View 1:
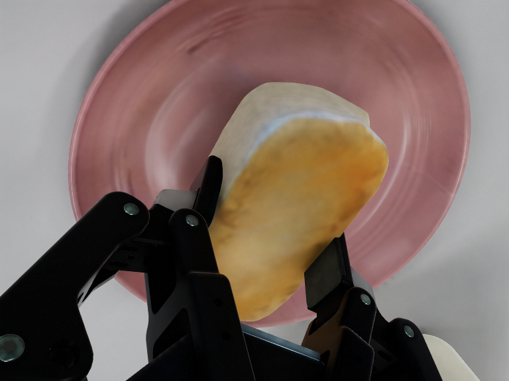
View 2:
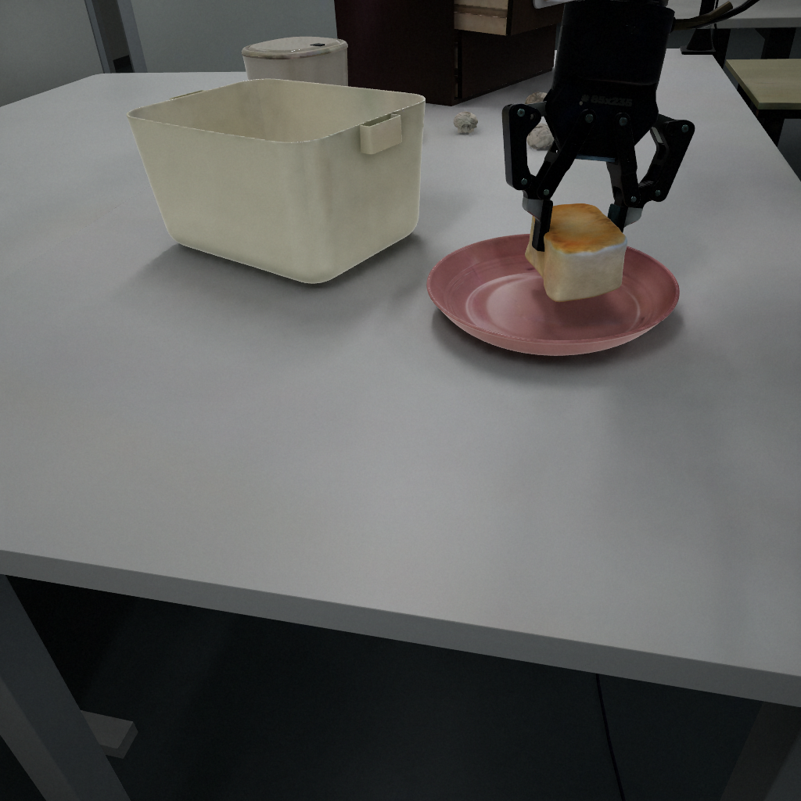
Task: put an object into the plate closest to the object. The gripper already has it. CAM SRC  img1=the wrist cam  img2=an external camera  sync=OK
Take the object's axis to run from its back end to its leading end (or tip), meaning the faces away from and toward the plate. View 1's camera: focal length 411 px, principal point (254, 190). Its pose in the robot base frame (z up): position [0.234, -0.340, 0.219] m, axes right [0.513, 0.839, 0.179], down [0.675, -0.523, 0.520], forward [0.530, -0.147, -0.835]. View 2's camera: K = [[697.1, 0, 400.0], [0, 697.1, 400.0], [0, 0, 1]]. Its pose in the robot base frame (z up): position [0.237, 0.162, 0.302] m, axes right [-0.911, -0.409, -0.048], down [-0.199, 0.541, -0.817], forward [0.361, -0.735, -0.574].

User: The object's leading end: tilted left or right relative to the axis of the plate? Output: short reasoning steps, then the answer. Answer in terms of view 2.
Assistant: Leading end at (571, 271)
30 mm back along its center line: (572, 235)
If it were straight, that would be at (575, 235)
The difference has a component of 3.1 px left
At about 1.31 px/mm, that's 3.1 / 1.31 = 2.4 mm
Its back end leans asin(2.4 / 30) = 5° that way, so its leading end points right
Answer: Right

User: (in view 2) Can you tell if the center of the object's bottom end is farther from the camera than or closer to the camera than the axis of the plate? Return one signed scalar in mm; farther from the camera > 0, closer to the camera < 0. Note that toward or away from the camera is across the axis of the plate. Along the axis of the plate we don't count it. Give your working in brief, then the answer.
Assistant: View 2: leading end at (571, 271), plate at (549, 279)
View 1: leading end at (257, 185), plate at (283, 192)
Let g be the gap along the axis, d the offset away from view 2's camera, and s the offset to the right in view 2
s ≈ 17.0 mm
In view 2 it looks 7.7 mm out along the axis: 0.9 g + 0.43 d - 0.01 s = 7.7
In view 1 it looks -9.9 mm across the axis (right is positive): -0.94 d - 0.35 s = -9.9
Solving: g = 6.7 mm, d = 4.2 mm
Answer: 4.2

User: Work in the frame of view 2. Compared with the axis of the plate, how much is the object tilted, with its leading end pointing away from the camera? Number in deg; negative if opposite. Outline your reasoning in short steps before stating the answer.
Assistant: Leading end at (571, 271)
30 mm back along its center line: (572, 235)
If it were straight, that would be at (575, 235)
The difference has a component of 0.2 px farther from the camera
At about 0.49 px/mm, that's 0.2 / 0.49 = 0.4 mm
Its back end leans asin(0.4 / 30) = 1° that way, so its leading end points closer to the camera
Answer: -1
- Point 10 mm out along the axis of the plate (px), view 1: (288, 203)
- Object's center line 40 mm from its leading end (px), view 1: (280, 242)
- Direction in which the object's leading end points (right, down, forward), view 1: [-0.22, -0.57, 0.79]
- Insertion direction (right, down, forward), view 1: [-0.18, -0.52, 0.84]
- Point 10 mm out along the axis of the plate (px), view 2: (550, 268)
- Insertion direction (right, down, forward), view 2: [0.05, 0.82, 0.57]
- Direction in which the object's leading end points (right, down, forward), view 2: [0.12, 0.83, 0.55]
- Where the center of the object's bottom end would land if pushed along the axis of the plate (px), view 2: (571, 278)
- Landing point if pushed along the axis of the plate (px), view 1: (254, 178)

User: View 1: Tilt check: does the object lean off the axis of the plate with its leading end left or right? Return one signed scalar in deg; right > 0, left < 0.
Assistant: -1

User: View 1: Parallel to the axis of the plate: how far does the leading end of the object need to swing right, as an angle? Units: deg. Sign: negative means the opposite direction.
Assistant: 1
